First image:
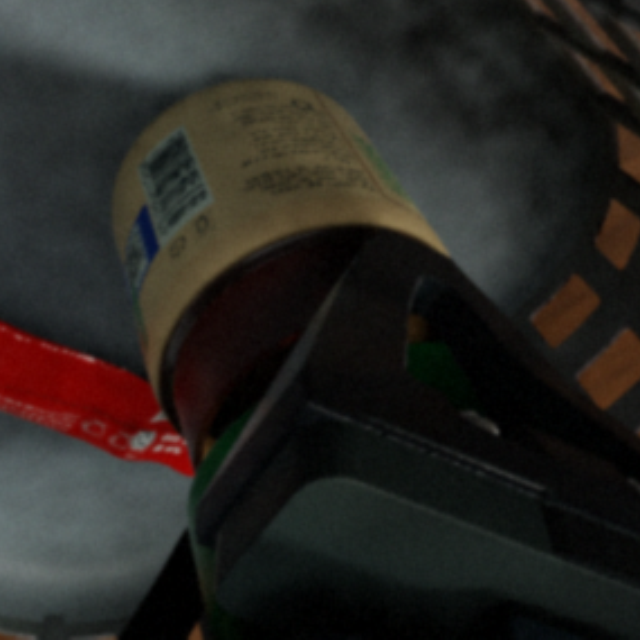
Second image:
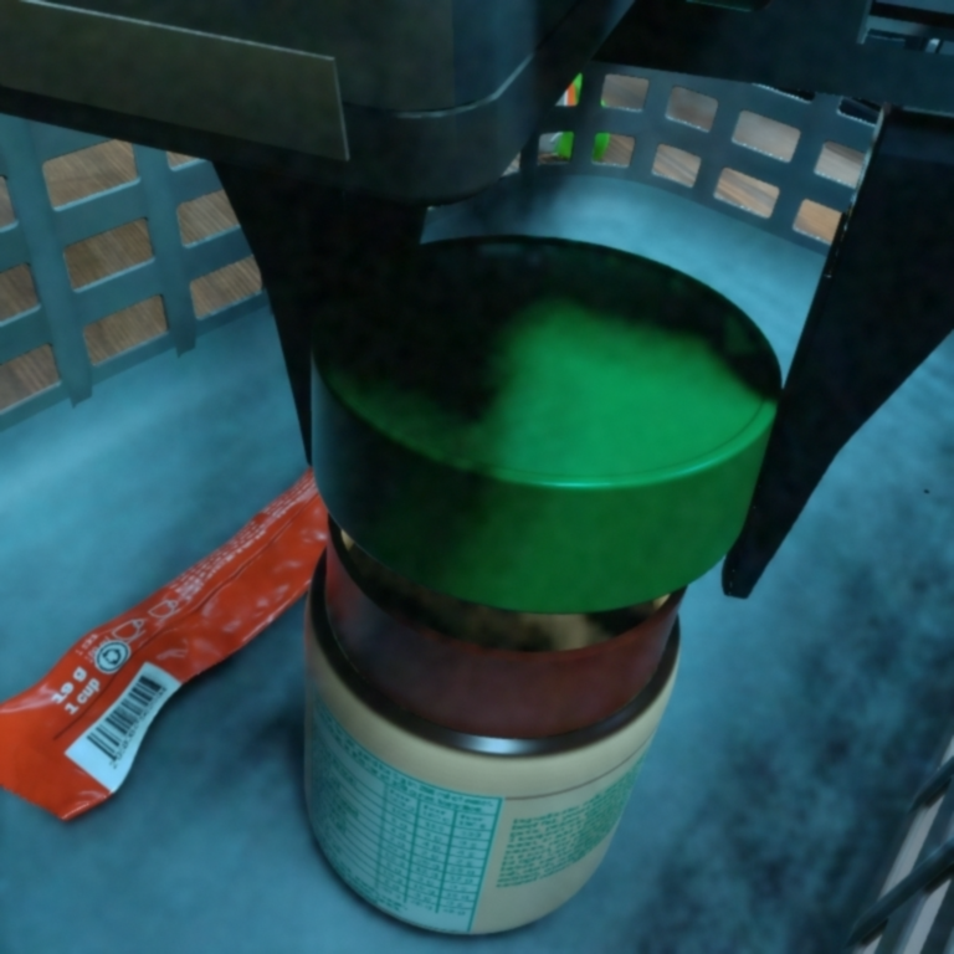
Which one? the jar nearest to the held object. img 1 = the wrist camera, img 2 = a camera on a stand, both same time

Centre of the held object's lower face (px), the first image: (376, 480)
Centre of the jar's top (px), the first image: (351, 431)
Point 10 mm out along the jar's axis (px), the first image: (371, 473)
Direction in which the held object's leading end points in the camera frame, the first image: [-0.24, -0.61, 0.76]
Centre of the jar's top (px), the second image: (513, 513)
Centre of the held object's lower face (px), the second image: (531, 455)
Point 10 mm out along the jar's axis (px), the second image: (522, 466)
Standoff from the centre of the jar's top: 12.3 mm
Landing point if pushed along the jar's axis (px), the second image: (519, 513)
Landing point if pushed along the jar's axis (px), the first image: (352, 428)

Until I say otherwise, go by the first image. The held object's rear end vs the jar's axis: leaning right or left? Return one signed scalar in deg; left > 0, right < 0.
3.2

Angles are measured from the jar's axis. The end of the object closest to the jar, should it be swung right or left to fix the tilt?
It should be swung left.

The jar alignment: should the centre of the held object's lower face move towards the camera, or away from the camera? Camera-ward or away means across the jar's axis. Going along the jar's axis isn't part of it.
Away

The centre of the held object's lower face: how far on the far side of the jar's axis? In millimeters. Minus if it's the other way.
-0.9

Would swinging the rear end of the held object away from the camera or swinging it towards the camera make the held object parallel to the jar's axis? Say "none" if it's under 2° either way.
none

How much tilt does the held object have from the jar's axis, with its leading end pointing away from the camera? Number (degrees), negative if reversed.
-0.8

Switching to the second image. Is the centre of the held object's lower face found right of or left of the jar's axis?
Right

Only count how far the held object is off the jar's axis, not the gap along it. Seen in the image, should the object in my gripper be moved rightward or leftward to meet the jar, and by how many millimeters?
Leftward, 1.0 mm
